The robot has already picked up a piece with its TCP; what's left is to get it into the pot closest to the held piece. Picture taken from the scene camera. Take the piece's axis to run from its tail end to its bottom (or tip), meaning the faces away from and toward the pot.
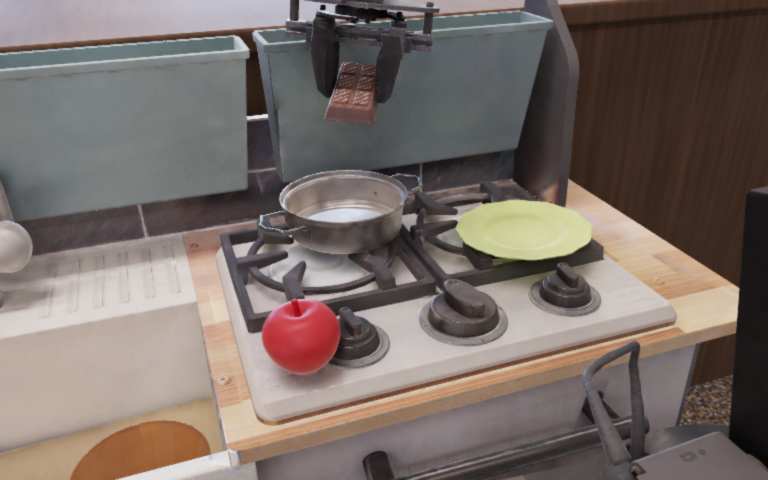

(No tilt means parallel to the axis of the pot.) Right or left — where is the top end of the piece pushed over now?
It is pushed over to the right.
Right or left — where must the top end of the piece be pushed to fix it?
It must be pushed to the left.
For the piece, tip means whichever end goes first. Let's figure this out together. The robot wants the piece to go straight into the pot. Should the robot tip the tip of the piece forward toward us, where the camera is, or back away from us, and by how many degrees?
Forward toward us, 13 degrees.
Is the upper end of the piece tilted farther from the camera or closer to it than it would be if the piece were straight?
closer
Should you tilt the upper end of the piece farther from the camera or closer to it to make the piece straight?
farther
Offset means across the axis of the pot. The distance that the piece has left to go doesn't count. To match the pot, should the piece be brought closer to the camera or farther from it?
Farther
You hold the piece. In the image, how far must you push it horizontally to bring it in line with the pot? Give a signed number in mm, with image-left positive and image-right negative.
+11.2 mm
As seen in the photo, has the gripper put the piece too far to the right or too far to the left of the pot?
It has put it too far to the right.
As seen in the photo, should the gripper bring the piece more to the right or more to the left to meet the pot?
It should bring it more to the left.
